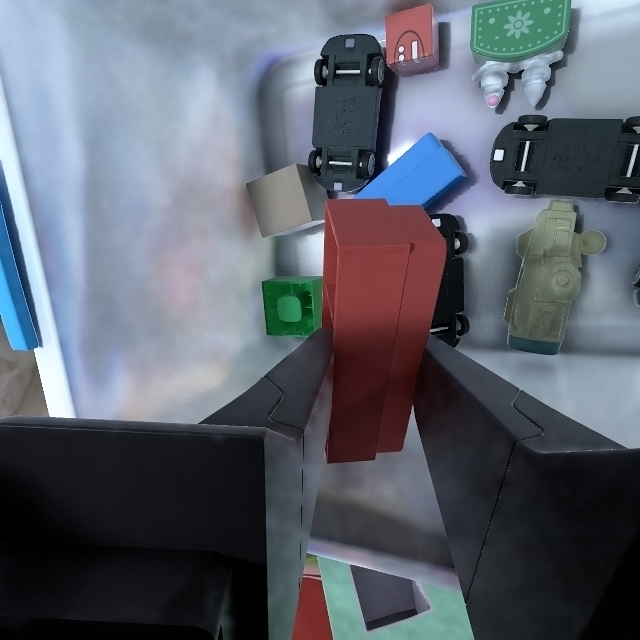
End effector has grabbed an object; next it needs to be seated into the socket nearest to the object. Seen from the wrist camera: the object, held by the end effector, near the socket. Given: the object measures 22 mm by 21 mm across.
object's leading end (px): [357, 429]

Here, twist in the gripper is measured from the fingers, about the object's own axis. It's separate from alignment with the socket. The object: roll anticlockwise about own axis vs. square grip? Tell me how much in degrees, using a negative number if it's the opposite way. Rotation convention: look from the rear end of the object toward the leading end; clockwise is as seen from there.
8
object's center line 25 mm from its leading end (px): [365, 368]

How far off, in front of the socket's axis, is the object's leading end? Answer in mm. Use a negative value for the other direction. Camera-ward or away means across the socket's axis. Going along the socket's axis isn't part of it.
-7.4
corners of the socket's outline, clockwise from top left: [349, 565], [406, 547], [431, 610], [367, 631]
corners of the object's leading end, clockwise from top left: [318, 403], [384, 399], [402, 458], [326, 464]

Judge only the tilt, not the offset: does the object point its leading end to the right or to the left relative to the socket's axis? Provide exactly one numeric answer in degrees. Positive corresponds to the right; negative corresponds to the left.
-11
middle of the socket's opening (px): [388, 586]

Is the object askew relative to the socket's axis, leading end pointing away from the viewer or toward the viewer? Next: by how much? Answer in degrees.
11° away

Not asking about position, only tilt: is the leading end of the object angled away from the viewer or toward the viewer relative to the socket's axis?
away

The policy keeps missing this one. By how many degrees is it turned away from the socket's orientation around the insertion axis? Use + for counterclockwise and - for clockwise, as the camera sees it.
-6°

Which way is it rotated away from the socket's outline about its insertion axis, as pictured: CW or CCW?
CW
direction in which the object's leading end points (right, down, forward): [-0.02, 0.79, 0.61]
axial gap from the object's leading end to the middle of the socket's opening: 66.5 mm

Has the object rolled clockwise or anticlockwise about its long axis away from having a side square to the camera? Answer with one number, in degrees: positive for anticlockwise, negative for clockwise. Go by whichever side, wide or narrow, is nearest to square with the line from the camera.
15
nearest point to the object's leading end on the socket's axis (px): [360, 447]
